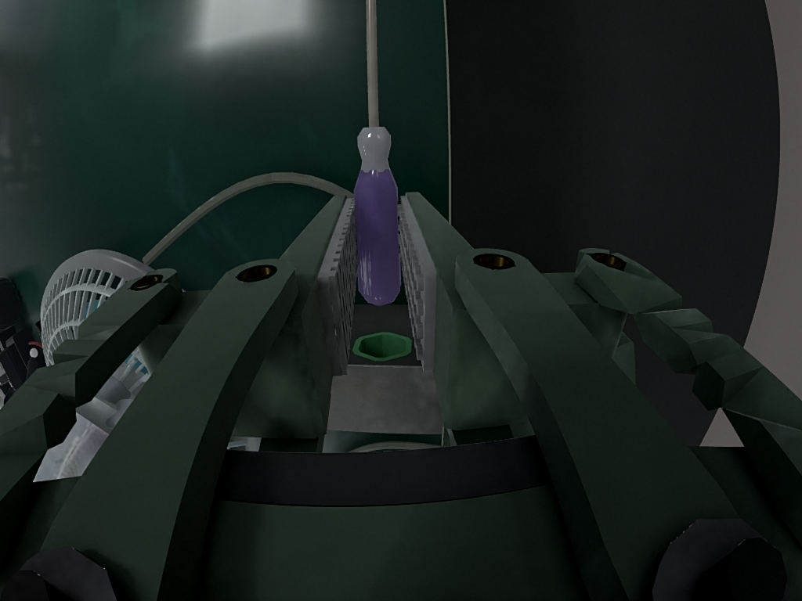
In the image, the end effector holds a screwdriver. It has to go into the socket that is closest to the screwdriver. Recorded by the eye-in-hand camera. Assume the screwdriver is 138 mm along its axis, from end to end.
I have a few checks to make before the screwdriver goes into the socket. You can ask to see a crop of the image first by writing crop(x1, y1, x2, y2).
crop(230, 20, 600, 390)
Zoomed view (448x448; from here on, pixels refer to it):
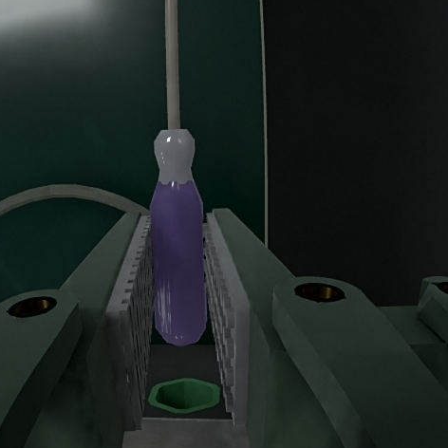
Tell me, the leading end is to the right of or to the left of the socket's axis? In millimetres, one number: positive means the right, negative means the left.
0.0
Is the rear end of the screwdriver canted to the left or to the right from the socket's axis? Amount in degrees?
Left, 1°
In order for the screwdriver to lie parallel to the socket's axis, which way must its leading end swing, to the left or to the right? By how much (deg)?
Left, 1°
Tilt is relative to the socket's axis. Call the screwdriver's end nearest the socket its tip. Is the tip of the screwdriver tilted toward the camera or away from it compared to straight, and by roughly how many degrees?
Away from the camera, 5°
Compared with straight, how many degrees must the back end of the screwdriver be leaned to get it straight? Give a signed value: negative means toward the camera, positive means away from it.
+5°
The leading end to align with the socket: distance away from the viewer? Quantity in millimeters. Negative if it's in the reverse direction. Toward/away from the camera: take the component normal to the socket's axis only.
10.5
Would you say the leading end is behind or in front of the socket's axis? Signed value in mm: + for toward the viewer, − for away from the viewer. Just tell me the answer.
10.5
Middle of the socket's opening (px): [184, 394]
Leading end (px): [182, 338]
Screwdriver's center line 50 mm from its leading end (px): [175, 172]
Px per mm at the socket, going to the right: 2.8
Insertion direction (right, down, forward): [0.01, 0.93, 0.36]
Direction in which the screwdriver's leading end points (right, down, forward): [0.02, 0.90, 0.43]
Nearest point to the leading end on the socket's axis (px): [182, 327]
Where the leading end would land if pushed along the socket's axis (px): [185, 409]
